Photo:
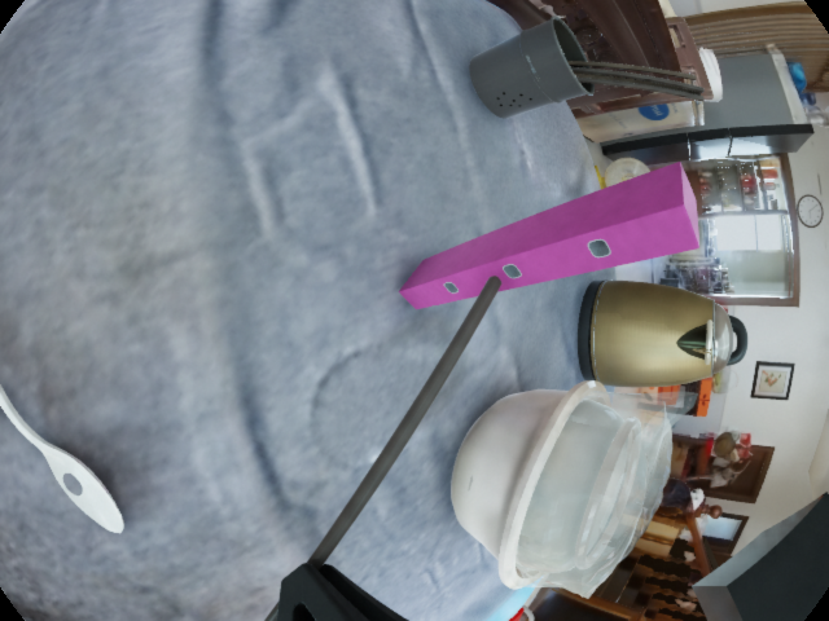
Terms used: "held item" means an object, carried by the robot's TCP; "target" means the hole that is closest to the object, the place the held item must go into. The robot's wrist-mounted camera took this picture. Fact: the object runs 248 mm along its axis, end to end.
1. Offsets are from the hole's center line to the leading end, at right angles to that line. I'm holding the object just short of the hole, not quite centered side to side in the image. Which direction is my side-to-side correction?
Rightward.
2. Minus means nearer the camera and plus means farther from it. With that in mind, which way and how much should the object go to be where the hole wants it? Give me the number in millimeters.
-2.2 mm
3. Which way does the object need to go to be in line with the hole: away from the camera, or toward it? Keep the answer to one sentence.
It needs to go toward the camera.
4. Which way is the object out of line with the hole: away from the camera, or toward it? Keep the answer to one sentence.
It is out of line away from the camera.
